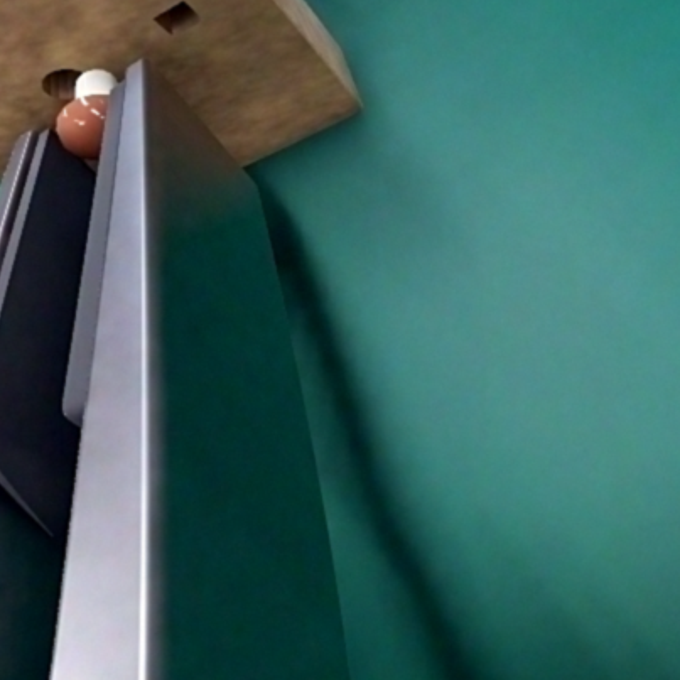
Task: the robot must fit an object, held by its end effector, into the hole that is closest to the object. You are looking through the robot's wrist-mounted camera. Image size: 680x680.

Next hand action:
Swing the object's rear end 12° to the far side, pivoting on its leading end. Shift the object 5 mm left. Then guide it straight in.
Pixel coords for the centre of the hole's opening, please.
[65, 84]
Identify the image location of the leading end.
[96, 86]
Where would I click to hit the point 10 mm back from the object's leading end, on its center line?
[98, 130]
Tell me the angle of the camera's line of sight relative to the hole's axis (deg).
52
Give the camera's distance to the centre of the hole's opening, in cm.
10.2 cm
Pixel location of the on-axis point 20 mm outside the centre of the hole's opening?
[71, 195]
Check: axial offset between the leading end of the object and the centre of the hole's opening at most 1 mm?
Yes
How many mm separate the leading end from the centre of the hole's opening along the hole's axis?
1 mm
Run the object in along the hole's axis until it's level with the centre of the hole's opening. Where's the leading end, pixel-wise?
[96, 81]
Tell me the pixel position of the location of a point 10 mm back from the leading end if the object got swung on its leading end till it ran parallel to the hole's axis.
[101, 139]
